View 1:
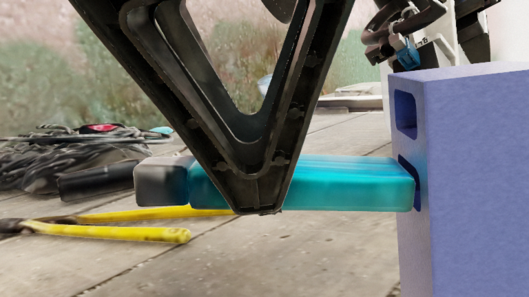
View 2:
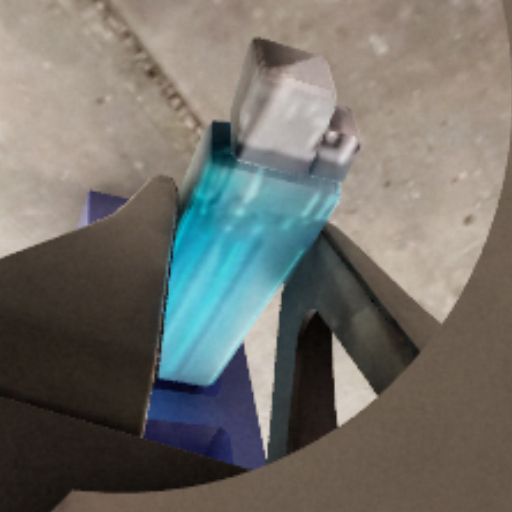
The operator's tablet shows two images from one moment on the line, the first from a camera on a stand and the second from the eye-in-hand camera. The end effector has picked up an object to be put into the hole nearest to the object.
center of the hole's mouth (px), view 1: (408, 181)
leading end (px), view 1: (406, 184)
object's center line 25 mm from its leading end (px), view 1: (326, 183)
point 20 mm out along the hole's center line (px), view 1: (344, 187)
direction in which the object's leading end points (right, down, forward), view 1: [1.00, 0.01, 0.01]
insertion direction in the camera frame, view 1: [0.99, -0.10, -0.08]
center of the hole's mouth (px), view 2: (169, 367)
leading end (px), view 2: (164, 362)
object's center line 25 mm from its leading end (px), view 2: (195, 299)
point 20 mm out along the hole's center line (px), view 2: (199, 309)
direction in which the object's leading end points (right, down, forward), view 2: [-0.30, 0.65, 0.70]
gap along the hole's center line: 1.1 mm
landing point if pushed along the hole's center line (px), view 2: (162, 365)
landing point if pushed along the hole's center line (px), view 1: (409, 183)
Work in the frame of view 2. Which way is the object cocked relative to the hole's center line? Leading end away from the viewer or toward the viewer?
away
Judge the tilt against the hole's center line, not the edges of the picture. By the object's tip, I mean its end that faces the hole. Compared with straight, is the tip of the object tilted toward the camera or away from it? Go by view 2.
The tip is tilted 9° away from the camera.
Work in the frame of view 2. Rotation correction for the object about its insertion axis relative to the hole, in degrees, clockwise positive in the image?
-2
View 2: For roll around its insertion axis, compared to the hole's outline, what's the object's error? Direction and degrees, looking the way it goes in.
Clockwise 2°
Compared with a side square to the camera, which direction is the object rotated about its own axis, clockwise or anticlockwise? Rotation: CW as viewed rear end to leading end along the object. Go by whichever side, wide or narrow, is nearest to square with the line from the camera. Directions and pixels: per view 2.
anticlockwise
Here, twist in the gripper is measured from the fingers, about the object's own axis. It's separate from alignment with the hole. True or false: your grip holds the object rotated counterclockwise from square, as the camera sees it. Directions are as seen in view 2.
True
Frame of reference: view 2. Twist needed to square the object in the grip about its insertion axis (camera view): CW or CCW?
CW
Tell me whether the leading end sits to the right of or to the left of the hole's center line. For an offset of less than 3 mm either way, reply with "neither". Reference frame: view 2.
neither
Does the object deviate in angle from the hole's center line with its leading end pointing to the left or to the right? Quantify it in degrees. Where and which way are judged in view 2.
0°
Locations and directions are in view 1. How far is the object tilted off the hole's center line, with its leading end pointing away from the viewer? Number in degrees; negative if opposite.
6
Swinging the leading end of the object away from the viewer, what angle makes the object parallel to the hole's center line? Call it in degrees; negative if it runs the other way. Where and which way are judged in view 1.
-6
